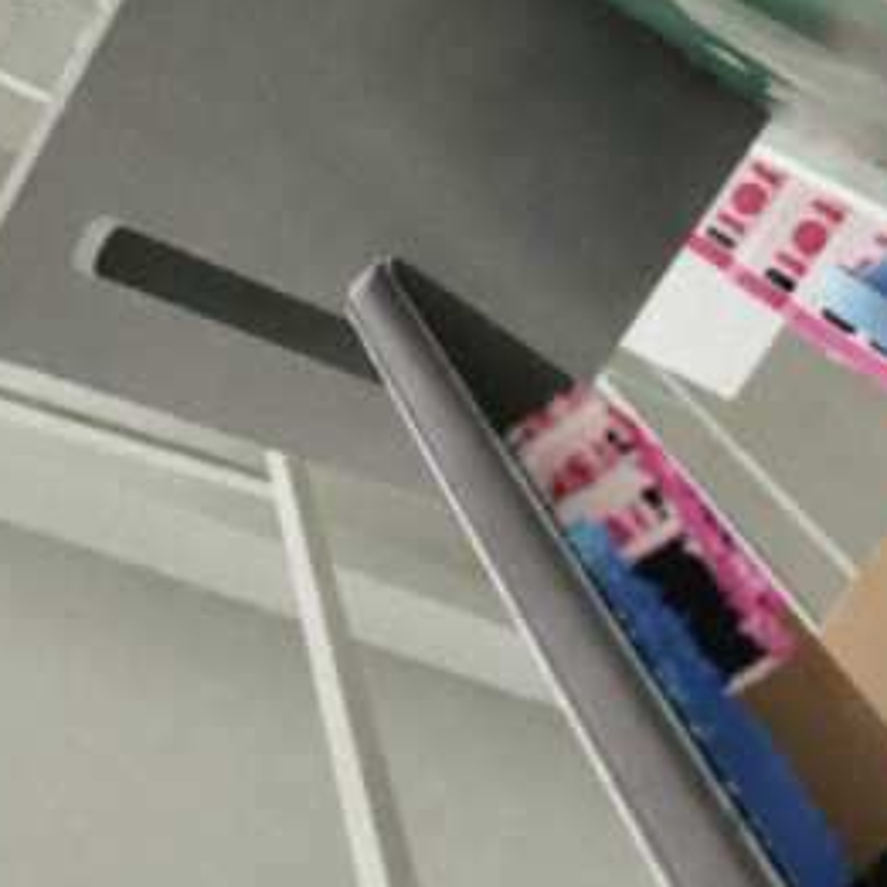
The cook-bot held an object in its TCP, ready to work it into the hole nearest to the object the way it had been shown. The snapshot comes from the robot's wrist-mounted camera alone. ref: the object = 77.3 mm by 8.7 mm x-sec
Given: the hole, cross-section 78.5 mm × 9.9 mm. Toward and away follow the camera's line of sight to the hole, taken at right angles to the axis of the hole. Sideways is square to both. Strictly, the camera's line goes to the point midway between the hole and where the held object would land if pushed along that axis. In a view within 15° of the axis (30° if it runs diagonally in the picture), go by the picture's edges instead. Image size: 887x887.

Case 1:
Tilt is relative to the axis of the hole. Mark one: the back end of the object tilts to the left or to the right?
right
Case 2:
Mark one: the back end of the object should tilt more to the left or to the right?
left
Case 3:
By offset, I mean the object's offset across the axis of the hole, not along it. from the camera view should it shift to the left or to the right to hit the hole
to the left
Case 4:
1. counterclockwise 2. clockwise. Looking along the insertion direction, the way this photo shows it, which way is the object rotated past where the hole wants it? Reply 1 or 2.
2
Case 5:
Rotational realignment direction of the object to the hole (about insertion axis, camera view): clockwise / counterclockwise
counterclockwise
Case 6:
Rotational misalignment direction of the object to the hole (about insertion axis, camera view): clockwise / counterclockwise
clockwise
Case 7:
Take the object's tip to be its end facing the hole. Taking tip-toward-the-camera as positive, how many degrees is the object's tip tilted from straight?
12 degrees
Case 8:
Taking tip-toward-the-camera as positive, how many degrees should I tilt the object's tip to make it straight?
-12 degrees
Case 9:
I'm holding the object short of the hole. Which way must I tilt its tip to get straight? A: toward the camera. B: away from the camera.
B
